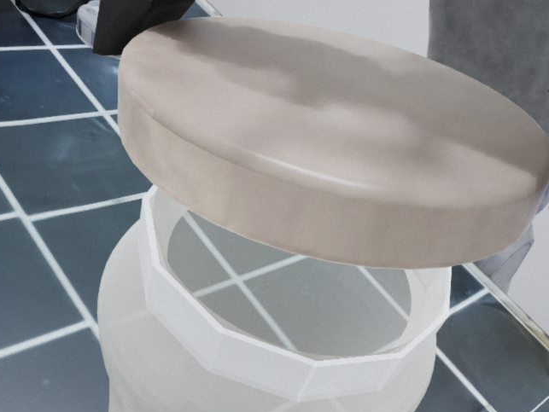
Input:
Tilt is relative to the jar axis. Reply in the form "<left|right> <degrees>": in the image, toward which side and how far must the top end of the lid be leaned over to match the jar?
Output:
right 8.1
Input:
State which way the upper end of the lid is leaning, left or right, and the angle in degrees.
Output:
Left, 8.1 degrees
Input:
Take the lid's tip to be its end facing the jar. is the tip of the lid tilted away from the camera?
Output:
no
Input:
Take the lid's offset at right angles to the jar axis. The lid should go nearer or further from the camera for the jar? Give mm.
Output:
Nearer, 23.1 mm.
